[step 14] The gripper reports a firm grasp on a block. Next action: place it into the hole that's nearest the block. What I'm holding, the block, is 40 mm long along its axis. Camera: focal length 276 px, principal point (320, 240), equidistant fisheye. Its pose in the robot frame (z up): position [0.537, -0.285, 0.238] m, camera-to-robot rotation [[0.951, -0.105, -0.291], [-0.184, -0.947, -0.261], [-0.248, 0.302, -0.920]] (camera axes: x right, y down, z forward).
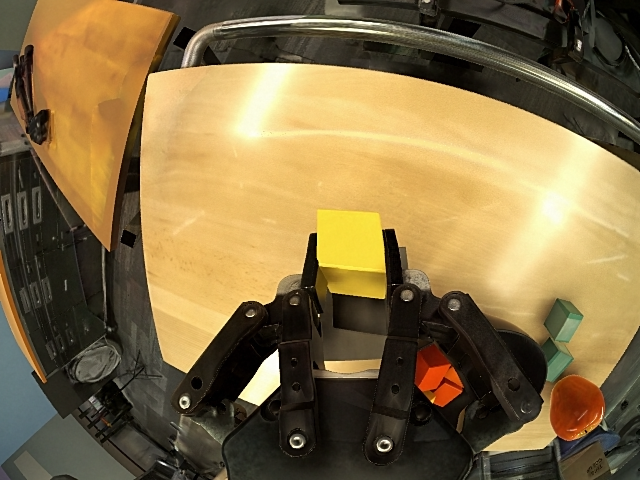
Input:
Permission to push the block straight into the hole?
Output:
No. Swing the block's tail end 7.1° to the right and 5.6° toward the bottom of the picture, pivoting on its leading end. Move the block 2.4 mm to the right and 19.3 mm toward the bottom of the picture. Then push it straight in.
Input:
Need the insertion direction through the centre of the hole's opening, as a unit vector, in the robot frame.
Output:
[-0.24, -0.64, -0.73]
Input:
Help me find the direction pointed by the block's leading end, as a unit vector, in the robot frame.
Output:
[-0.12, -0.73, -0.68]
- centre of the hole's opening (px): (360, 303)
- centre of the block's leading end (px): (355, 270)
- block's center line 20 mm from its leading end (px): (353, 255)
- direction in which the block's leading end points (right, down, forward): [0.19, 0.49, 0.85]
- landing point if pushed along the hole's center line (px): (355, 273)
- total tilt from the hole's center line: 9.0°
